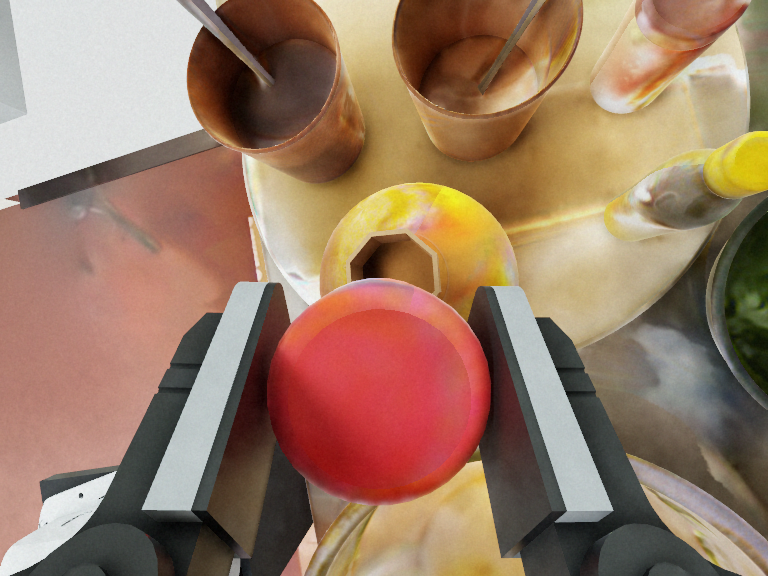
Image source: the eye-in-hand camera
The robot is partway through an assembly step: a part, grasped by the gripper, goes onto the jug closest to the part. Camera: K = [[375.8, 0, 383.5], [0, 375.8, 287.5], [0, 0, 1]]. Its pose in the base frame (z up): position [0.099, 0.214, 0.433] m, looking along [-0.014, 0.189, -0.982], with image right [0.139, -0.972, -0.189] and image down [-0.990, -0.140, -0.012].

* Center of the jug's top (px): (391, 276)
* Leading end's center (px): (378, 362)
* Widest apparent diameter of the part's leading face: 171 px
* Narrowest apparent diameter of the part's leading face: 167 px
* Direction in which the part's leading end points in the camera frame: [-0.03, -0.06, 1.00]
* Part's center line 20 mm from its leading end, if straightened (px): (352, 386)
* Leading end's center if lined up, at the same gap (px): (363, 269)
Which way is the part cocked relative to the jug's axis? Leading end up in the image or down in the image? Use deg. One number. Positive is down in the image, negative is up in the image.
-4
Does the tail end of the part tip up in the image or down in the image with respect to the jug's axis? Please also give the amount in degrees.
Down, 4 degrees
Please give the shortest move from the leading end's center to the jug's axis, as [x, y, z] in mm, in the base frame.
[18.9, 6.0, 0.0]
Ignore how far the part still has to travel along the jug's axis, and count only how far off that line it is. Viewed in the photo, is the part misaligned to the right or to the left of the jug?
Right
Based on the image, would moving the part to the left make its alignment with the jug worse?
No
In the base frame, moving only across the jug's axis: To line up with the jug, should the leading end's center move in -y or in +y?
+y
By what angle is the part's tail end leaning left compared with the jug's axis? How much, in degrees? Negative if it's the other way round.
-12
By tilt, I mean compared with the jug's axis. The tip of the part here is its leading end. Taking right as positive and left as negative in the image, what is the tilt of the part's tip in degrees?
-12°
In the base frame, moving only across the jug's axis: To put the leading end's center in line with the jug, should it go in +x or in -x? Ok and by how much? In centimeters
+x, 1.89 cm
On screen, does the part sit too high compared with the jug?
No
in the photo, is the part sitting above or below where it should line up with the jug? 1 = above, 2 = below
2
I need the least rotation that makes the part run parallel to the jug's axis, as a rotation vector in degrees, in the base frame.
[-13, 2, 0]
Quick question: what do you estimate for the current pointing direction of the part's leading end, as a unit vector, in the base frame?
[0.04, 0.22, -0.97]
